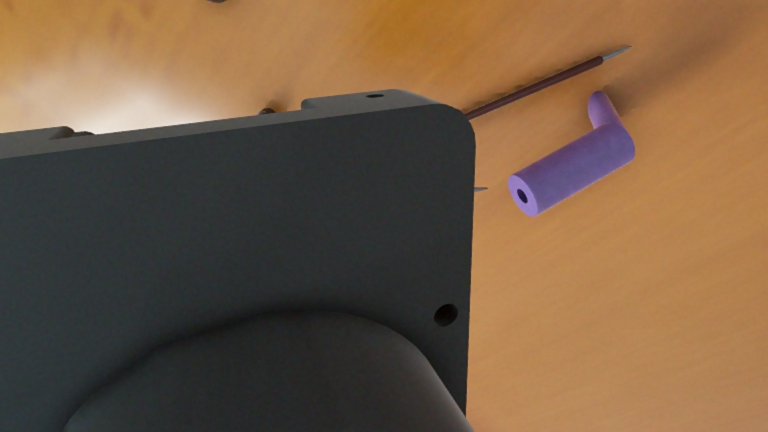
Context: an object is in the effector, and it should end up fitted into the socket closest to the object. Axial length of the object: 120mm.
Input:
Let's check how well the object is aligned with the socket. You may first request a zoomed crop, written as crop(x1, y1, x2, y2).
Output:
crop(450, 120, 550, 220)
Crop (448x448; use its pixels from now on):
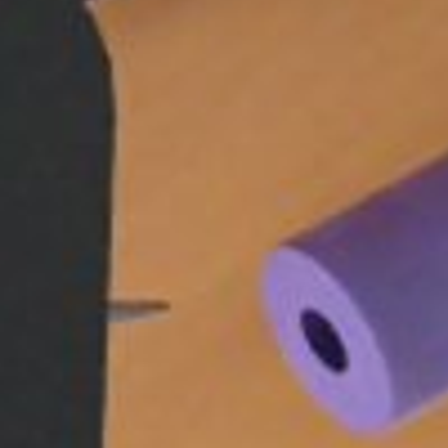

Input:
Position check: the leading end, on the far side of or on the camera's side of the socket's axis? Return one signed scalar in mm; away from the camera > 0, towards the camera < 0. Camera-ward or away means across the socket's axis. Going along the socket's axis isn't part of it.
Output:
5.7

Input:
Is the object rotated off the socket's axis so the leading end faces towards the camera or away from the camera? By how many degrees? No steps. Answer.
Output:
6° away

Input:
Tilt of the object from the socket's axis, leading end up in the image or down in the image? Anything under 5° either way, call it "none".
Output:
down

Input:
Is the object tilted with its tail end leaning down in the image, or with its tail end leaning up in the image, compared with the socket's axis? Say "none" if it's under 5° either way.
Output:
up
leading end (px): (171, 305)
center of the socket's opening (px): (323, 340)
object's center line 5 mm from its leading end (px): (115, 312)
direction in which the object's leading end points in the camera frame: [0.98, -0.12, 0.19]
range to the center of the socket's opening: 17.2 cm

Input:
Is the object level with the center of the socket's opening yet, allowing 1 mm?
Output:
no
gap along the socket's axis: 7.4 mm
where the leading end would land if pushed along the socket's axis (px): (246, 264)
